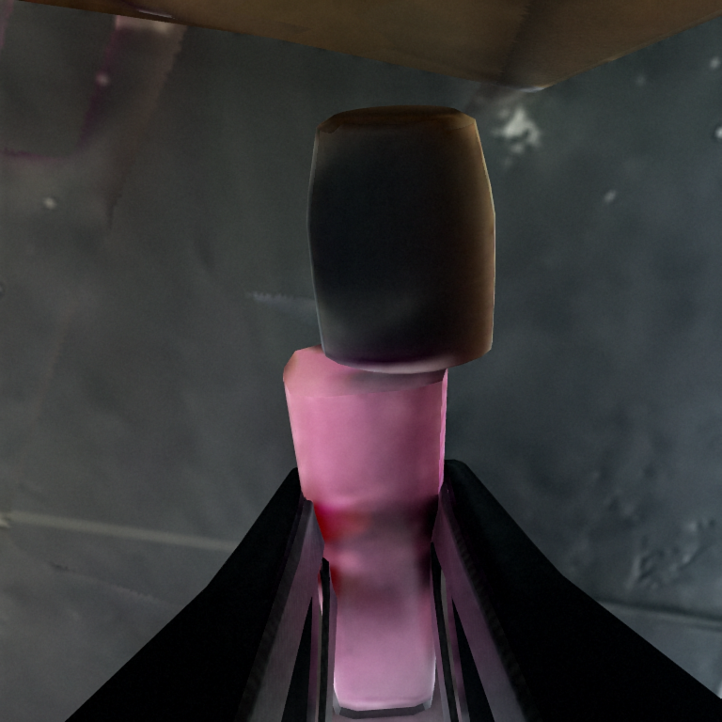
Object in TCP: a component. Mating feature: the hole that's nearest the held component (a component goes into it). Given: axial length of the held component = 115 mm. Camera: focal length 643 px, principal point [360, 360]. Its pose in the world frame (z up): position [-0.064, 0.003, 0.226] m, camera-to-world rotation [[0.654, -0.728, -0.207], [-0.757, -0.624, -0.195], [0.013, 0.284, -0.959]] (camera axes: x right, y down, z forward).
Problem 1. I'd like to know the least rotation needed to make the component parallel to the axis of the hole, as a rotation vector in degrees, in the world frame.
[4, -3, -1]
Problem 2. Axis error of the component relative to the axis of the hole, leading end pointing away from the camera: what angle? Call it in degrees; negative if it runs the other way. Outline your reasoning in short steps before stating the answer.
If it were straight, the component would be seen about 19° from end-on
It's seen about 24° from end-on
Its rear end leans 24 - 19 = 5° away from the camera, so its leading end points toward the camera
Answer: -5
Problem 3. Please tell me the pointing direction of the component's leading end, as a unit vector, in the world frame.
[-0.66, -0.65, -0.38]
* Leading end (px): [384, 682]
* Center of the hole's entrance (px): [381, 684]
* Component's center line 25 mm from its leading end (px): [380, 619]
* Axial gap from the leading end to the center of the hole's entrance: 1.1 mm
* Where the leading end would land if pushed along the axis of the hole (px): [384, 684]
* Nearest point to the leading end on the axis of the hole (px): [381, 682]
